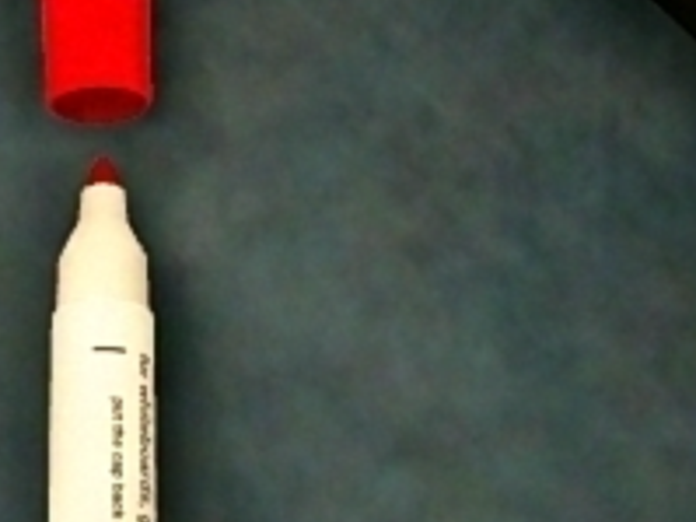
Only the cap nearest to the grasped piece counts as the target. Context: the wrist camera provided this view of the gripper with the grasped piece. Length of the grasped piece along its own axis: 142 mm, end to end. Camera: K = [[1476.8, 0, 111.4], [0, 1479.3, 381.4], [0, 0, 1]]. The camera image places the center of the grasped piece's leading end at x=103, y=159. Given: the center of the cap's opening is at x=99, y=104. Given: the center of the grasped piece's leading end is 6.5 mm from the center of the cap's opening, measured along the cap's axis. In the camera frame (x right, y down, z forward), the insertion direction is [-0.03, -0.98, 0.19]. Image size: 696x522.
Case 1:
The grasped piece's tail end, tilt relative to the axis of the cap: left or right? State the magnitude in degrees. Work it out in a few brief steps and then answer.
Leading end at x=103, y=159
50 mm back along its center line: x=102, y=477
If it were straight, that would be at x=114, y=492
The difference has a component of 11.6 px left
At about 7.13 px/mm, that's 11.6 / 7.13 = 1.6 mm
Its tail end leans asin(1.6 / 50) = 2° that way, so its leading end points right
Answer: 2° left
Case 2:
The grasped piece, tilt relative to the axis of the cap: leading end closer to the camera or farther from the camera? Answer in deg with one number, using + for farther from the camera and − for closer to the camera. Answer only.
+11
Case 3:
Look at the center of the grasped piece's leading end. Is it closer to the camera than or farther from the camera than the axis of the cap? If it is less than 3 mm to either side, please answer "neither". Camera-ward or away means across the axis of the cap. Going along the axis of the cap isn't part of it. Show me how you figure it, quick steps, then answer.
Leading end at x=103, y=159, cap at x=99, y=104
Gap along the axis ≈ 6.5 mm
Pushed straight in, it lands at x=101, y=118
Its miss has a component of 13.4 px farther from the camera
Scale that way ≈ 2.48 px/mm
Offset = 13.4 / 2.48 = 5.4 mm
Answer: Farther
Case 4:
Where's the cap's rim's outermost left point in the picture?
x=53, y=106
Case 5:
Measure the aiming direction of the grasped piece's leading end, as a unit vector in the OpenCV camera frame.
[0.00, -0.93, 0.38]
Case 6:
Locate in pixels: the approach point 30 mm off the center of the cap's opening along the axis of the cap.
x=105, y=303
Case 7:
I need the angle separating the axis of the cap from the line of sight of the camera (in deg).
68
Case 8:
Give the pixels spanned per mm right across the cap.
6.8
